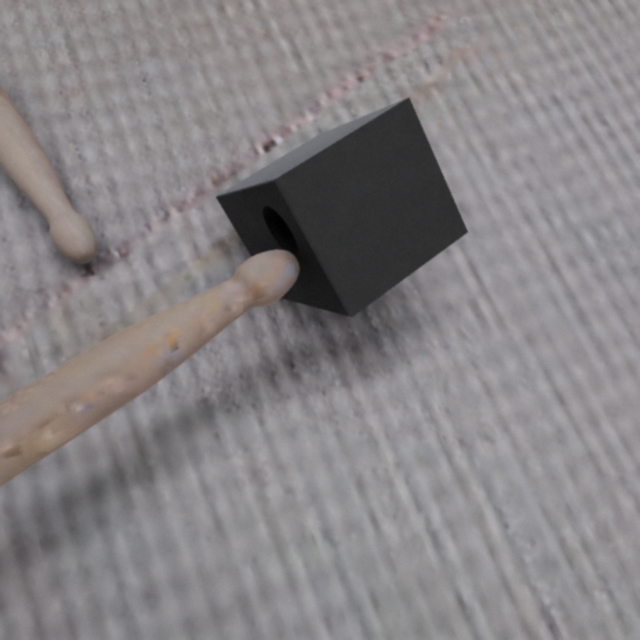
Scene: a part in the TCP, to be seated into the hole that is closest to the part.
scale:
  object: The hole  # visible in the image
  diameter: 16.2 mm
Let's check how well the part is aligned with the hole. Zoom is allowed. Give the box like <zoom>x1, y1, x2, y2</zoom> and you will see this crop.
<zoom>100, 110, 370, 380</zoom>
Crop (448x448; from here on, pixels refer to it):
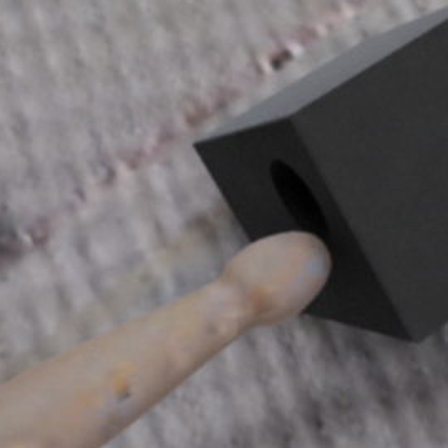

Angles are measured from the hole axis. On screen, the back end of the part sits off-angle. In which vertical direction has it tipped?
Up

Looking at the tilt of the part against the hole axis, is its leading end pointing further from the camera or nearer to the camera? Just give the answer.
Further

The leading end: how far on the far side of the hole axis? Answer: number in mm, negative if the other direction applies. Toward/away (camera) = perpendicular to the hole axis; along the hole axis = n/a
-0.9
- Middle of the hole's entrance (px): (299, 202)
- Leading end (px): (323, 248)
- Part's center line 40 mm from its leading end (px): (115, 379)
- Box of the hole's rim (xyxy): [270, 159, 329, 244]
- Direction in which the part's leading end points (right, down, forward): [0.76, -0.53, 0.39]
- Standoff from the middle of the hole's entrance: 1.3 mm
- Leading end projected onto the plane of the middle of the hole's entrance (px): (329, 244)
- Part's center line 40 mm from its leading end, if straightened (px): (117, 386)
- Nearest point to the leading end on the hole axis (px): (293, 206)
